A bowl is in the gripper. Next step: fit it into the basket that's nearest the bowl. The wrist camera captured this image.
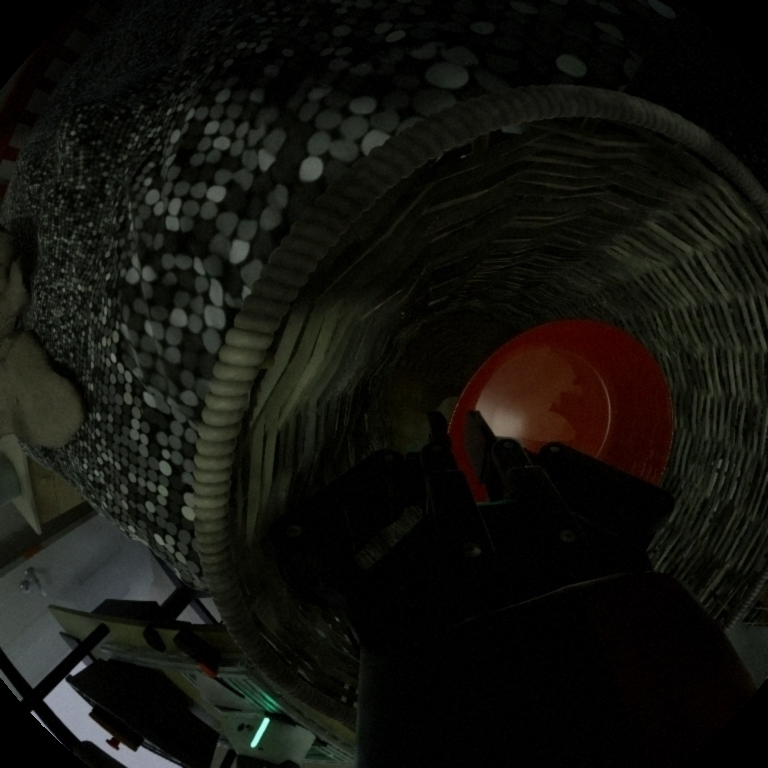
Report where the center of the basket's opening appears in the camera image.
[520, 440]

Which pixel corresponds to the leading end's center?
[544, 424]

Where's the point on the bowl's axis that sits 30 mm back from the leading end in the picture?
[560, 441]

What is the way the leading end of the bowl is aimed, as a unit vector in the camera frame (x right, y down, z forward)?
[0.17, -0.17, 0.97]

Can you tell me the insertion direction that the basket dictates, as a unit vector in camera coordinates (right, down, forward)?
[0.12, -0.17, 0.98]

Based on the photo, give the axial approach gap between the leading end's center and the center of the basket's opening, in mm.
35.3 mm

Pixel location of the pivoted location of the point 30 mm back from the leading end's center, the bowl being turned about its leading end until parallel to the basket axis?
[563, 441]

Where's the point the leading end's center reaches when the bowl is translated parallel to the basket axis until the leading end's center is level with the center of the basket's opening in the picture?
[527, 409]

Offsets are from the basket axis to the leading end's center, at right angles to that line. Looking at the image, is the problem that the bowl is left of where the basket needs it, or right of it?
It's right of it.

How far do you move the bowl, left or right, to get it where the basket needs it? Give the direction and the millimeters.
2.6 mm left

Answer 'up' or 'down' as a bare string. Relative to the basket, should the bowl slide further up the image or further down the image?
down

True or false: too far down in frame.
False

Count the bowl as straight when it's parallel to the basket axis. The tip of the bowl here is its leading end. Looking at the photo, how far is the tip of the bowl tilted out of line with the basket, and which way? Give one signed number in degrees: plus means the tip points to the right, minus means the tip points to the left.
3°

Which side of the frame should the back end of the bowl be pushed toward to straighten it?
Right
